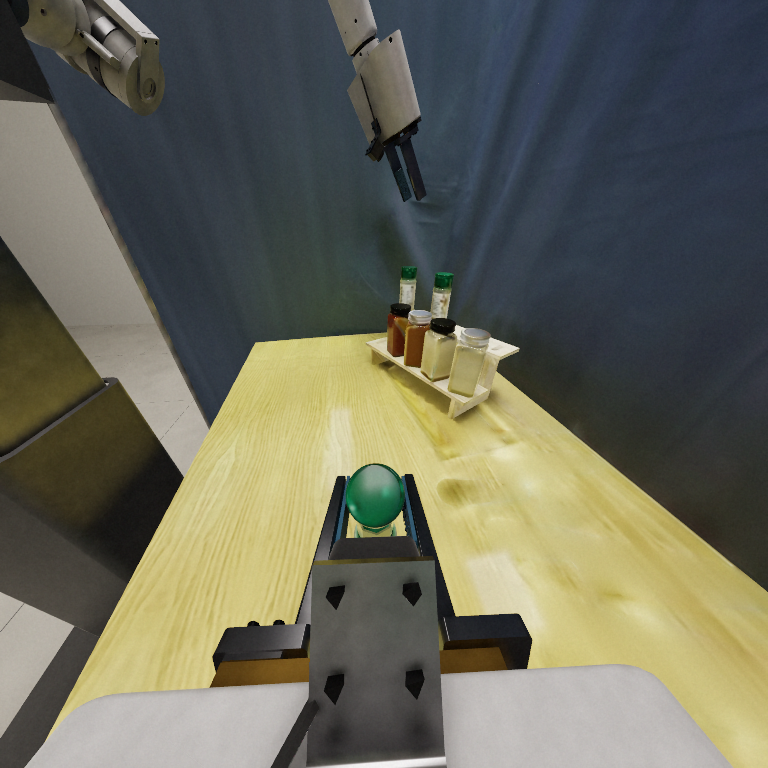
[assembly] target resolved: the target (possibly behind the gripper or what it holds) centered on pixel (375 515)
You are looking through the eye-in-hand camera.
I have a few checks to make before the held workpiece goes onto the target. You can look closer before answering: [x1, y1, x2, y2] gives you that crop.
[300, 440, 450, 590]
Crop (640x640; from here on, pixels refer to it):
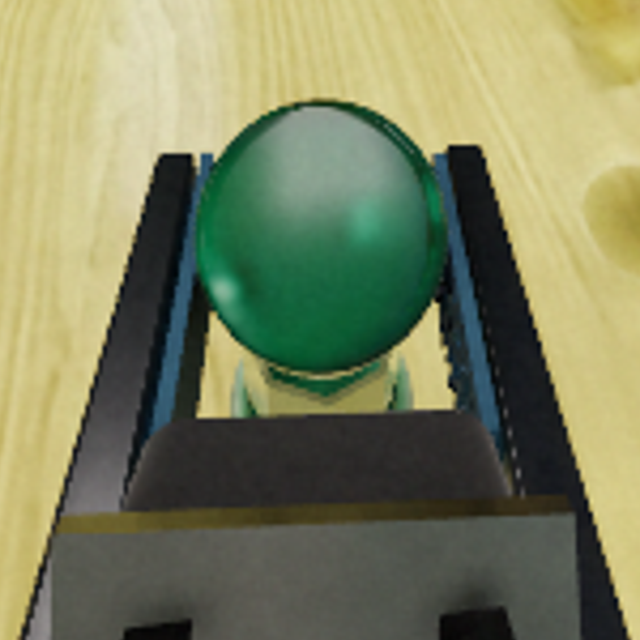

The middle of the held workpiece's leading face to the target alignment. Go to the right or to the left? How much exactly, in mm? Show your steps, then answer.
Bottom at [321, 250], target at [322, 320]
Gap along the axis ≈ 34.9 mm
Pushed straight on, it lands at [321, 368]
Its miss has a component of 1.1 px to the left
Scale that way ≈ 5.66 px/mm
Offset = 1.1 / 5.66 = 0.2 mm
Answer: right, 0.2 mm

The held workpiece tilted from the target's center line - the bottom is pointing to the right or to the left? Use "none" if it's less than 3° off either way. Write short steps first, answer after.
Bottom at [321, 250]
20 mm back along its center line: [321, 229]
If it were straight, that would be at [321, 169]
The difference has a component of 0.3 px to the right
At about 7.03 px/mm, that's 0.3 / 7.03 = 0.0 mm
Its back end leans asin(0.0 / 20) = 0° that way
Answer: none

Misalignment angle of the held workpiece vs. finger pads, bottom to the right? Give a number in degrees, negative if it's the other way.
0

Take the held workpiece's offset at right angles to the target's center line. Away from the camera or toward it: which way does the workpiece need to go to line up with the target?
away

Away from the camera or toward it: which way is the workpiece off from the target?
toward

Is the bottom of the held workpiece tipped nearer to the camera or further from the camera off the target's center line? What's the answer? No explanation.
further

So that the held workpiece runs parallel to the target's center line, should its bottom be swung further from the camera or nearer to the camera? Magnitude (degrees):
nearer, 25°

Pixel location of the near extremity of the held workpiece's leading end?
[321, 378]

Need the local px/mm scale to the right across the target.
5.6

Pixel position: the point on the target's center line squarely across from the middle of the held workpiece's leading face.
[322, 201]

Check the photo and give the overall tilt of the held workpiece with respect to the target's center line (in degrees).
25°
